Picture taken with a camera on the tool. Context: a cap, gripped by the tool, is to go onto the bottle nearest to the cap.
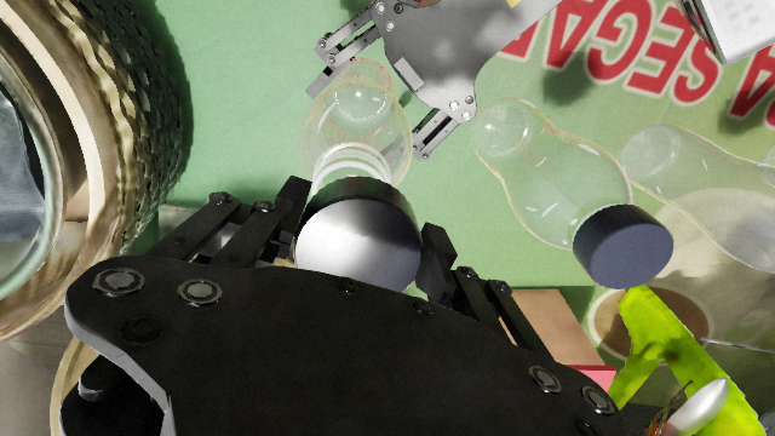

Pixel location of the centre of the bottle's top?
[350, 199]
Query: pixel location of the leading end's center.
[359, 231]
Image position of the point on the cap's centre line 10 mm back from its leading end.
[359, 244]
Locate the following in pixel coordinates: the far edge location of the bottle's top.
[348, 232]
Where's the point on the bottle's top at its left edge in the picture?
[310, 195]
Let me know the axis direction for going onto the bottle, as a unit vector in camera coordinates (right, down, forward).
[-0.04, -0.50, 0.87]
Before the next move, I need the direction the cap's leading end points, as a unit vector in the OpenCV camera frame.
[-0.06, -0.42, 0.91]
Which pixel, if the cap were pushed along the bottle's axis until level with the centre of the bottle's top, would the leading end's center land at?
[361, 191]
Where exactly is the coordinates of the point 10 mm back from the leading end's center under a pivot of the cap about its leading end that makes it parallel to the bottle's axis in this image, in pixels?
[358, 247]
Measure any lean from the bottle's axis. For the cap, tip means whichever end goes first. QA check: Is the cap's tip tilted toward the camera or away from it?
The tip is tilted 5.5° away from the camera.
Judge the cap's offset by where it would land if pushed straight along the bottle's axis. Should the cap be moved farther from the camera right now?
Yes
